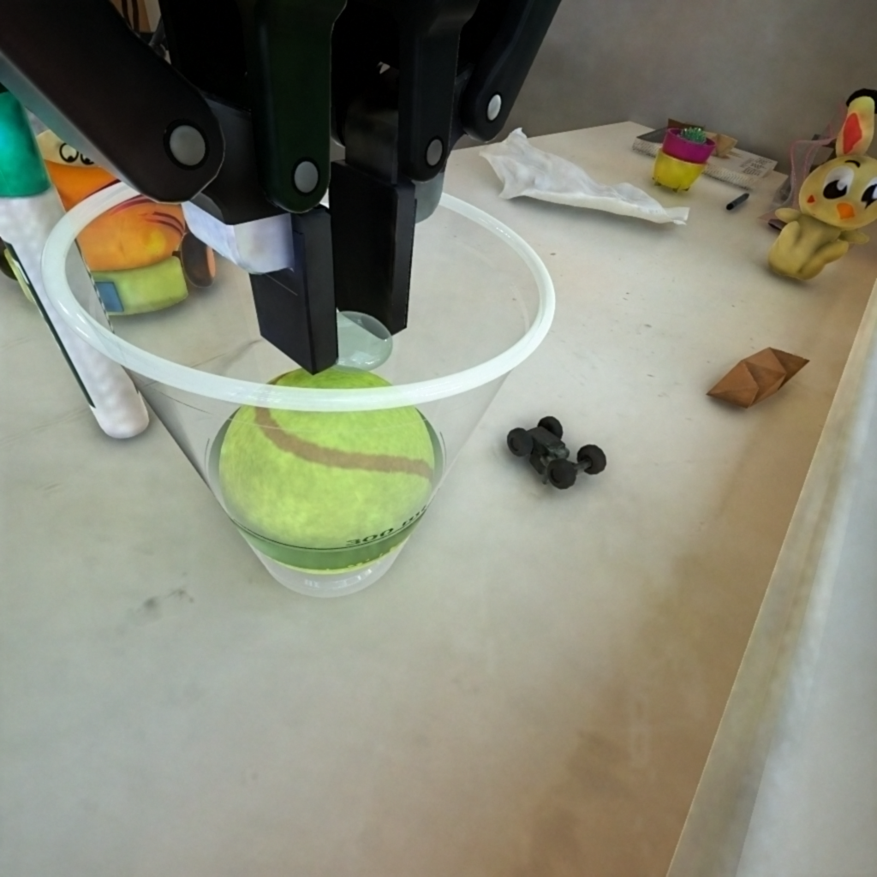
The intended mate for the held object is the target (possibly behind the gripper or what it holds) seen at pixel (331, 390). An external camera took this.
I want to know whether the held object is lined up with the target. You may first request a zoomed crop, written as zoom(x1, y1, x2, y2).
zoom(270, 280, 440, 450)
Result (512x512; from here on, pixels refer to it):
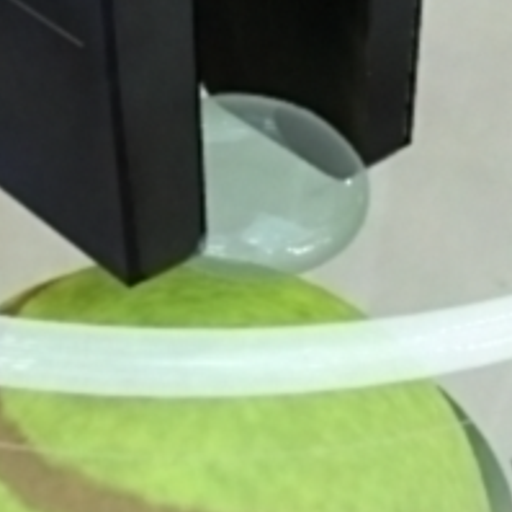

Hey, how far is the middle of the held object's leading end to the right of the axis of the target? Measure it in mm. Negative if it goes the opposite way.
5.0

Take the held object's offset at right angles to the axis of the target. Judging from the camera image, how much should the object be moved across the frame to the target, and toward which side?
5.0 mm toward the left

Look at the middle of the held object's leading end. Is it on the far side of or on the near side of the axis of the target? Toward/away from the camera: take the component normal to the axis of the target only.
far side

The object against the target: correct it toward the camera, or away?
toward the camera

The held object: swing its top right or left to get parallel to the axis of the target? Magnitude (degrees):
0°
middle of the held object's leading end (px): (245, 213)
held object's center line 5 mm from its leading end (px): (246, 165)
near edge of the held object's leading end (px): (245, 293)
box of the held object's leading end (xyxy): [125, 140, 361, 292]
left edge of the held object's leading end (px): (124, 206)
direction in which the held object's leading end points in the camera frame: [-0.17, 0.64, 0.75]
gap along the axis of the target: 10.7 mm
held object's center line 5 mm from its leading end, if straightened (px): (246, 163)
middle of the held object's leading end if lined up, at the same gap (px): (184, 236)
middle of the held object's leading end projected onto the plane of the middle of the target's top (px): (242, 309)
